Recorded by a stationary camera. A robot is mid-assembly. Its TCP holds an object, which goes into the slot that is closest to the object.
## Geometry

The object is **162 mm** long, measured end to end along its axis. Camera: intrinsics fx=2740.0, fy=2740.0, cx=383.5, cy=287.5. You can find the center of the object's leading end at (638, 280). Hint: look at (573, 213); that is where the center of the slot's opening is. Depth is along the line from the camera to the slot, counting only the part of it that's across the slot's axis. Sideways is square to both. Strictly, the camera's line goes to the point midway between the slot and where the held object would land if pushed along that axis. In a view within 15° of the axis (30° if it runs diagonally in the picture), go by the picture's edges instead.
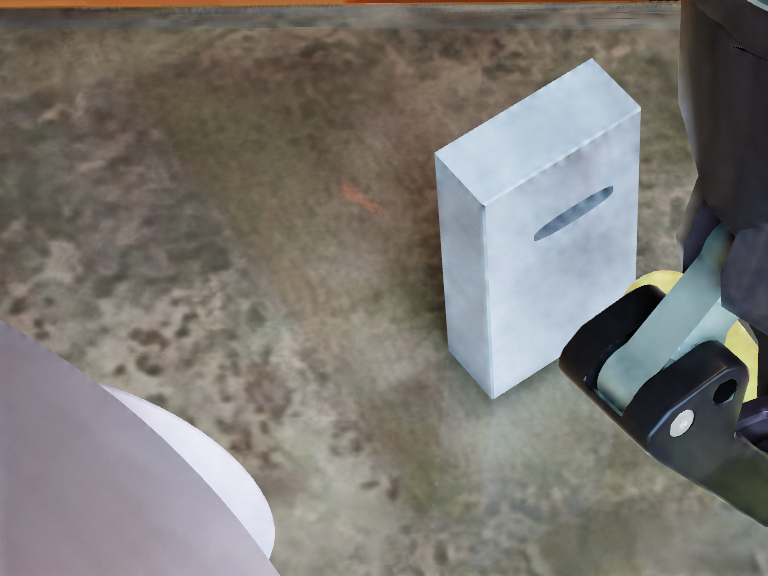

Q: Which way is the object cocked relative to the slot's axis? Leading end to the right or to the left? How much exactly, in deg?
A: 0.2° right
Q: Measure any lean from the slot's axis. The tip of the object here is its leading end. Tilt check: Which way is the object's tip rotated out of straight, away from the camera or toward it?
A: The tip is rotated 2.8° away from the camera.
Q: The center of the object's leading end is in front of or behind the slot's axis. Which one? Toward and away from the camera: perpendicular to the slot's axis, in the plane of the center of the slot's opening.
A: in front
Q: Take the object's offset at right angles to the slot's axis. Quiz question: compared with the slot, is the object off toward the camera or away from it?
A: Toward it
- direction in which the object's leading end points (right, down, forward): [-0.55, -0.64, 0.53]
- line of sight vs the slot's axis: 62.2°
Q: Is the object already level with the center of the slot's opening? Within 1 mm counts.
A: no
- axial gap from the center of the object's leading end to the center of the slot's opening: 26.0 mm
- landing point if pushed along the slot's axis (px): (568, 206)
